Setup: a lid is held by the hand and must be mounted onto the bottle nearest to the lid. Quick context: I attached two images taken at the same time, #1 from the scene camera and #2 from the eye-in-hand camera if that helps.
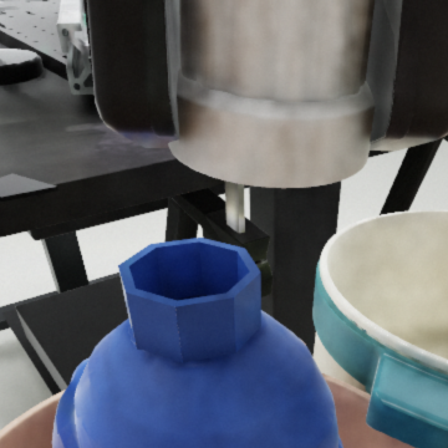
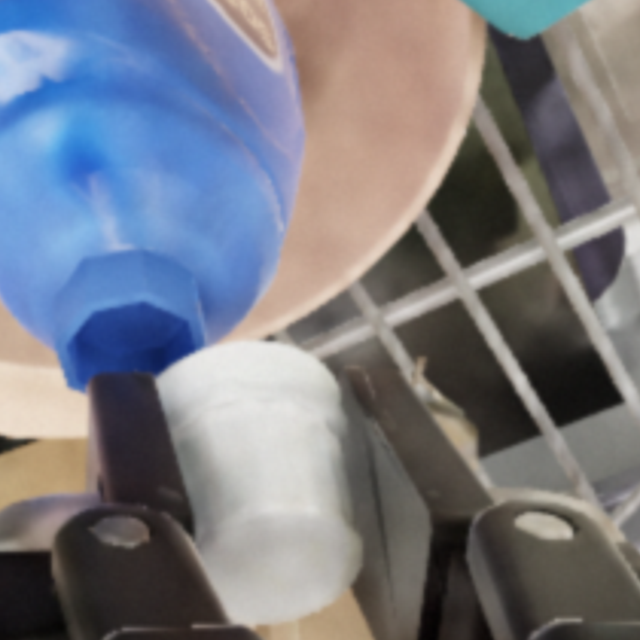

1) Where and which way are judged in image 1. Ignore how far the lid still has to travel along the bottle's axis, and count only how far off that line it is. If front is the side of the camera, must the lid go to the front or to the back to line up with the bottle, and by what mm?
To the front, 2.4 mm.
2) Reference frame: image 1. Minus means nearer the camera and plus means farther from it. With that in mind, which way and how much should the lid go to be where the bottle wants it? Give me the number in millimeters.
-2.4 mm
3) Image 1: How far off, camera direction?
2.4 mm too far from the camera.
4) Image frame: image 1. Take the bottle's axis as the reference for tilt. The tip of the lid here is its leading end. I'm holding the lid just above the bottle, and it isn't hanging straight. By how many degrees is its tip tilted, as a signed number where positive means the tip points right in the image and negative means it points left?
-4°
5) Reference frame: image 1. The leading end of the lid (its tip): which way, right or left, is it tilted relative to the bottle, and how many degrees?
Left, 4°
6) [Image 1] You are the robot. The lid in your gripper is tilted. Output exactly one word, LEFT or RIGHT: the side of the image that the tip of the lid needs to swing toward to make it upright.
RIGHT
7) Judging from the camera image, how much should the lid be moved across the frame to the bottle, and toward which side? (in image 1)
11.1 mm toward the left
